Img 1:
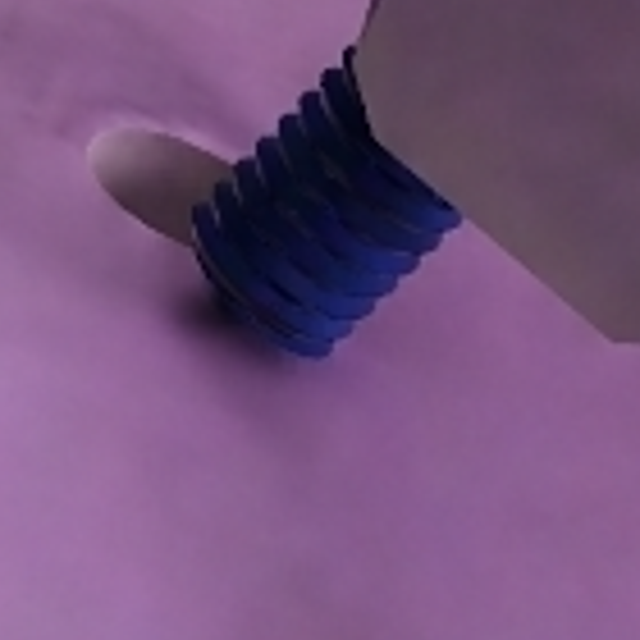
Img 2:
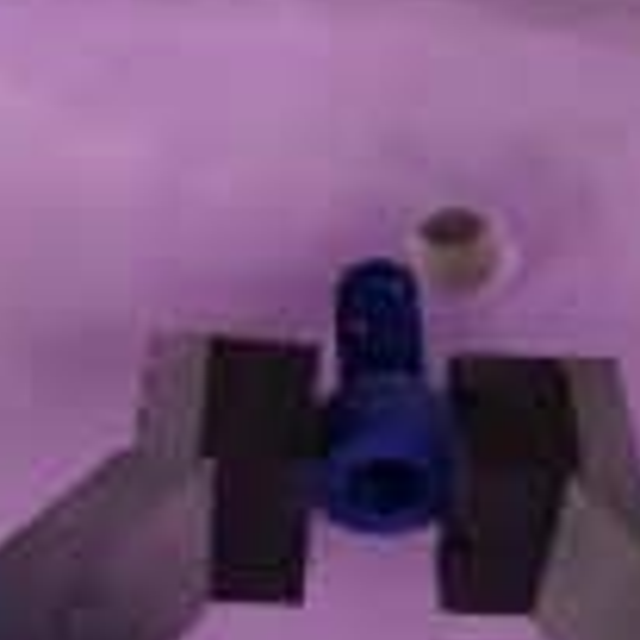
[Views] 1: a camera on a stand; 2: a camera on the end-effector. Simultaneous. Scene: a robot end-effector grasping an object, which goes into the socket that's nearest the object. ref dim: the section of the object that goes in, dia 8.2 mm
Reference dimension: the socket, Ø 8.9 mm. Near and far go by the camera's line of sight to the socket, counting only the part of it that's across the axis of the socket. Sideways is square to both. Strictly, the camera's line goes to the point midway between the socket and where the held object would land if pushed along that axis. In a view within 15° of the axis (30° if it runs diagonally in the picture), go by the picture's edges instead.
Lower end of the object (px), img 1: [257, 284]
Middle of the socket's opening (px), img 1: [188, 190]
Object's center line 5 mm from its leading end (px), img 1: [340, 202]
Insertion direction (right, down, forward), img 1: [-0.34, 0.74, 0.58]
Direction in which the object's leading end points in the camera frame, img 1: [-0.58, 0.61, 0.54]
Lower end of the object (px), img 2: [376, 288]
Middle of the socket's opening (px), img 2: [457, 251]
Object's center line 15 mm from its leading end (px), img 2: [379, 389]
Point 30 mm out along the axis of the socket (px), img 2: [479, 382]
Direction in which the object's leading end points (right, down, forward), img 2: [0.01, -0.41, 0.91]
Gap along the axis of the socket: 1.3 mm
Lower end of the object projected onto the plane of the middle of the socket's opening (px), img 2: [376, 283]
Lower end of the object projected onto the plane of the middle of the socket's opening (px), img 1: [243, 310]

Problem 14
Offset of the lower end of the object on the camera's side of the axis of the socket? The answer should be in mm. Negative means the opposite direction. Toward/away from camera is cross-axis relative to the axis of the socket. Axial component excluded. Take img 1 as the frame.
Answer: 7.6

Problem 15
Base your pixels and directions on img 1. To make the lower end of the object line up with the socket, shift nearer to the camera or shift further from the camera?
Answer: Further

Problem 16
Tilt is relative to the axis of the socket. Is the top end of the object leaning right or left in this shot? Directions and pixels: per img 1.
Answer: Right.

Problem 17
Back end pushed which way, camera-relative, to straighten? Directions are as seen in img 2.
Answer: Toward the camera.

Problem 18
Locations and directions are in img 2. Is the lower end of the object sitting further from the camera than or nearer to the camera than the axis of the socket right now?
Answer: Further
